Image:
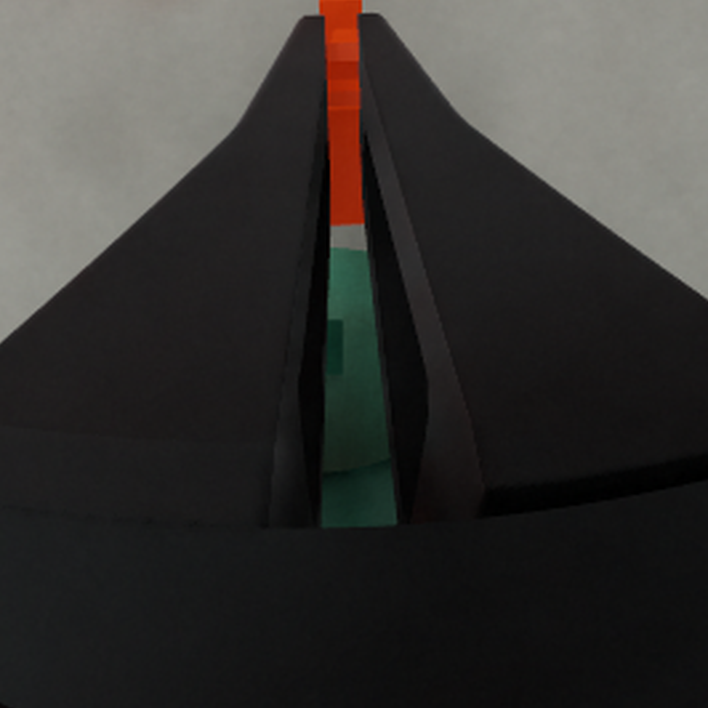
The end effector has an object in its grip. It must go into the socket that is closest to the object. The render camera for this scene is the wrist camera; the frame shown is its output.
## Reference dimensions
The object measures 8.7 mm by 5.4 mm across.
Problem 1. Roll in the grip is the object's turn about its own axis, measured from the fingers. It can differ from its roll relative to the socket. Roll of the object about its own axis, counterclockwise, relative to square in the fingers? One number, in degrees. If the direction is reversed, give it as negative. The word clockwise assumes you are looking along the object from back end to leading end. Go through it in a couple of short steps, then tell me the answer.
Across its leading end, its midline runs from (326, 222) to (365, 221)
Square in the fingers, that would run from (326, 222) to (365, 221)
So it's rolled about 0°
Answer: 0
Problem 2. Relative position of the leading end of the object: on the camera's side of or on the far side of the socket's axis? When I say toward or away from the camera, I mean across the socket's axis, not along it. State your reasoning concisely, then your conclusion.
Leading end at (346, 222), socket at (313, 346)
Gap along the axis ≈ 20.9 mm
Pushed straight in, it lands at (349, 325)
Its miss has a component of 20.0 px away from the camera
Scale that way ≈ 4.59 px/mm
Offset = 20.0 / 4.59 = 4.4 mm
Answer: far side
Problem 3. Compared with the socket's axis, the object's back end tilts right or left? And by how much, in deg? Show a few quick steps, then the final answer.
Leading end at (346, 222)
30 mm back along its center line: (340, 19)
If it were straight, that would be at (339, 32)
The difference has a component of 2.4 px right
At about 7.98 px/mm, that's 2.4 / 7.98 = 0.3 mm
Its back end leans asin(0.3 / 30) = 1° that way, so its leading end points left
Answer: right, 1 degree
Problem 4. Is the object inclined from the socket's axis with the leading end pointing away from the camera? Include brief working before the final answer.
Leading end at (346, 222)
30 mm back along its center line: (340, 19)
If it were straight, that would be at (339, 32)
The difference has a component of 15.0 px away from the camera
At about 3.48 px/mm, that's 15.0 / 3.48 = 4.3 mm
Its back end leans asin(4.3 / 30) = 8° that way, so its leading end points towards the camera
Answer: no
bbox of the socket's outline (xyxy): [283, 319, 342, 375]
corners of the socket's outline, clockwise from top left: (287, 320), (342, 319), (342, 374), (283, 375)
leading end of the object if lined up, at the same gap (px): (307, 243)
